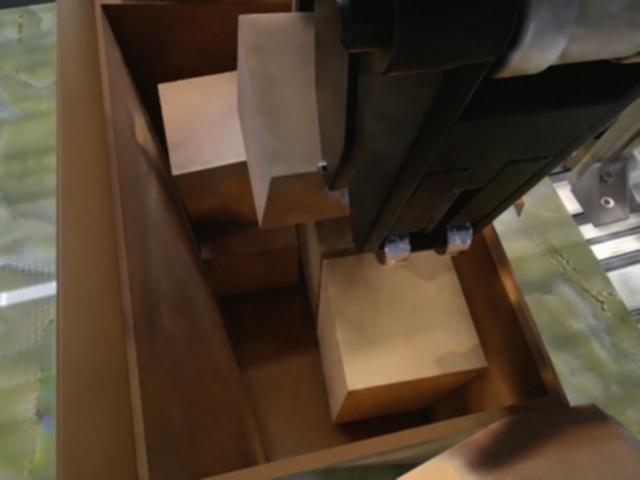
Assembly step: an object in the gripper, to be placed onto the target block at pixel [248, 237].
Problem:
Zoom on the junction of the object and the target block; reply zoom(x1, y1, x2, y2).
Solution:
zoom(110, 0, 490, 380)
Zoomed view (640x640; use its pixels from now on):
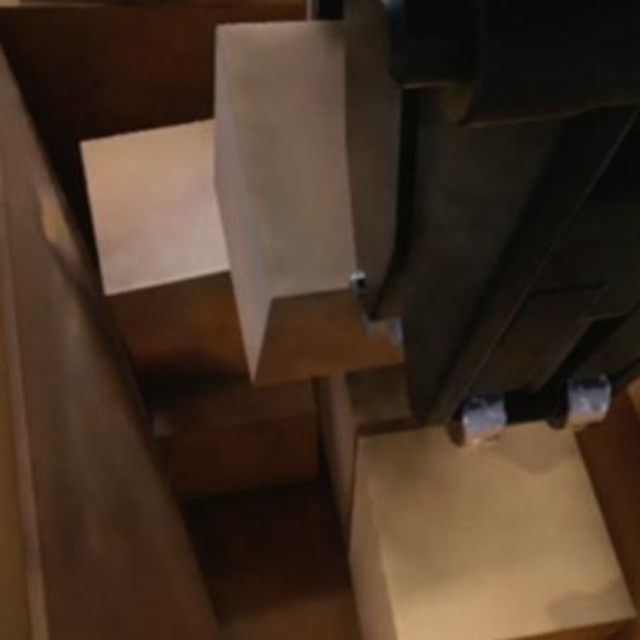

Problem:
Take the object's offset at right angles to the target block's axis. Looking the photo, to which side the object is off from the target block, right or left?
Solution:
Right

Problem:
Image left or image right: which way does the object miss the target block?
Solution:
Image right

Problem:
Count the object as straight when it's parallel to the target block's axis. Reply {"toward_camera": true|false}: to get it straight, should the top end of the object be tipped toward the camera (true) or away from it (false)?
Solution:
{"toward_camera": false}

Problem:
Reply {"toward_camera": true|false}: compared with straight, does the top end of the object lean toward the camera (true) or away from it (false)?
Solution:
{"toward_camera": true}
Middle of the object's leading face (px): (337, 268)
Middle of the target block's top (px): (233, 399)
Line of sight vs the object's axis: 28°
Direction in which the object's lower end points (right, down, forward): [-0.21, 0.27, 0.94]
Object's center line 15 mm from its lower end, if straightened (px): (338, 229)
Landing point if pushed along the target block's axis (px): (335, 390)
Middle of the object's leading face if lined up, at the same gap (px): (206, 278)
